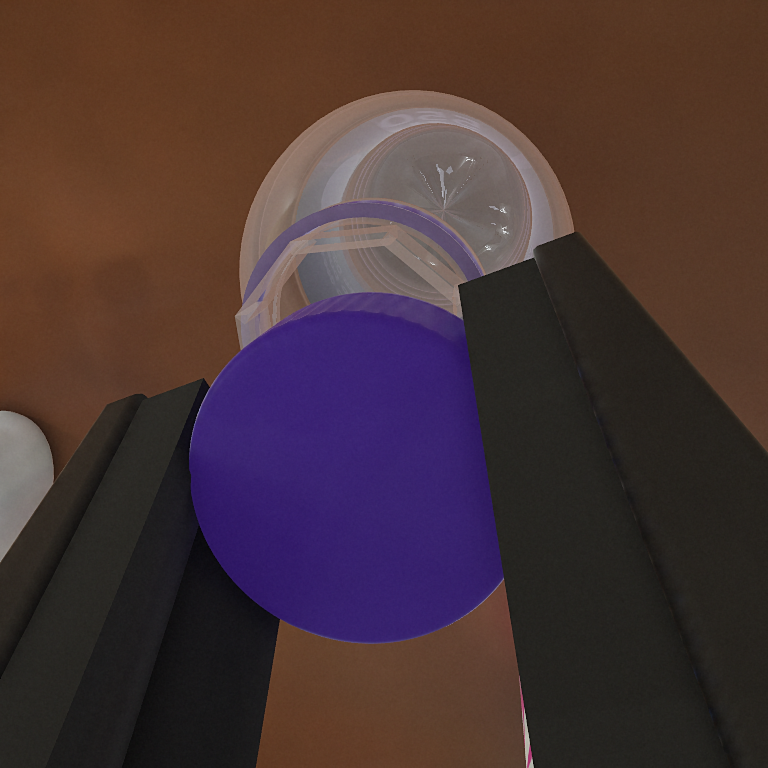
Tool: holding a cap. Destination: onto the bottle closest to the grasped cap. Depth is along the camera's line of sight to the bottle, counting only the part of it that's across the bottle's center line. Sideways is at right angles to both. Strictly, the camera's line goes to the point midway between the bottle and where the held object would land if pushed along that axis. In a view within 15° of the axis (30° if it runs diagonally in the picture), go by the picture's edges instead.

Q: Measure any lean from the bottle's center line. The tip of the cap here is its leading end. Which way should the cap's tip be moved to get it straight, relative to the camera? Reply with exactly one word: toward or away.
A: toward

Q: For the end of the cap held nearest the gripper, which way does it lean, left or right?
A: left

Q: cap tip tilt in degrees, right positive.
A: 4

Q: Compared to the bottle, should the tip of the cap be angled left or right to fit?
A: Left.

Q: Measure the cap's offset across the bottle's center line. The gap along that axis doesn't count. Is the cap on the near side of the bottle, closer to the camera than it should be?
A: No

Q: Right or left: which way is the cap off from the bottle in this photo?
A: It's off to the right.

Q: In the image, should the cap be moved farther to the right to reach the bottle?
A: No

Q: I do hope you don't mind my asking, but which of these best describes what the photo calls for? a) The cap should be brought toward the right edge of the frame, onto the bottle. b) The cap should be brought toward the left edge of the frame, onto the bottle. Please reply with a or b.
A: b
